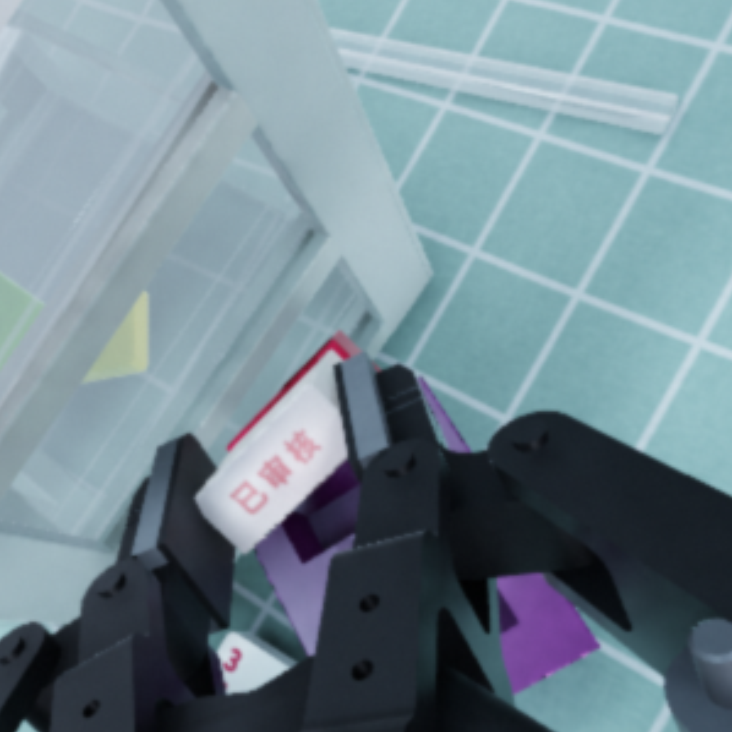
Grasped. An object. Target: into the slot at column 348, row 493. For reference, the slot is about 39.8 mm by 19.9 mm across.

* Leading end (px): (313, 403)
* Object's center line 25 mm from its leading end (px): (301, 424)
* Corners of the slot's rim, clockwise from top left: (269, 501), (393, 421), (432, 484), (302, 565)
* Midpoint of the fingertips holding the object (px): (283, 450)
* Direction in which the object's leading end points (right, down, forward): [0.15, -0.23, 0.96]
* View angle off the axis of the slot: 19 degrees
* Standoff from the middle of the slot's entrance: 8.4 mm
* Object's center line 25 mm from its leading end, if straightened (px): (279, 374)
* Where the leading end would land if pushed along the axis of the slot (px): (323, 411)

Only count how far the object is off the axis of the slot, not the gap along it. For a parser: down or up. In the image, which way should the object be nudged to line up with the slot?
down

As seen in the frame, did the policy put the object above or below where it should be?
Above

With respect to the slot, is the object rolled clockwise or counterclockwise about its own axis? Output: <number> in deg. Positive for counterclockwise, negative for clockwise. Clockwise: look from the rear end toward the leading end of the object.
+11

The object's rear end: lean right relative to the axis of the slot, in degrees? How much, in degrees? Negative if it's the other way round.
+10

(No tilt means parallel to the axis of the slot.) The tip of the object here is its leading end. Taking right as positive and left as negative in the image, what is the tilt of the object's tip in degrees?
-10°

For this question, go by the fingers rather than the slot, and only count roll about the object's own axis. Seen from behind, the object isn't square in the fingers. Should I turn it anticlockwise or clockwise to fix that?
clockwise

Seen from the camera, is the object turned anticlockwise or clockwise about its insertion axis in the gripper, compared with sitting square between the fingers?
Anticlockwise

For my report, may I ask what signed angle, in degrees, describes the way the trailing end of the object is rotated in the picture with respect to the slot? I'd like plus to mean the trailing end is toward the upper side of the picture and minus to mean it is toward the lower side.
-28°

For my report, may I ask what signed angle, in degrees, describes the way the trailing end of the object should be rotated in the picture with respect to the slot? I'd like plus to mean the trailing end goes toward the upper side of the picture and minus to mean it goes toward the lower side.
+28°
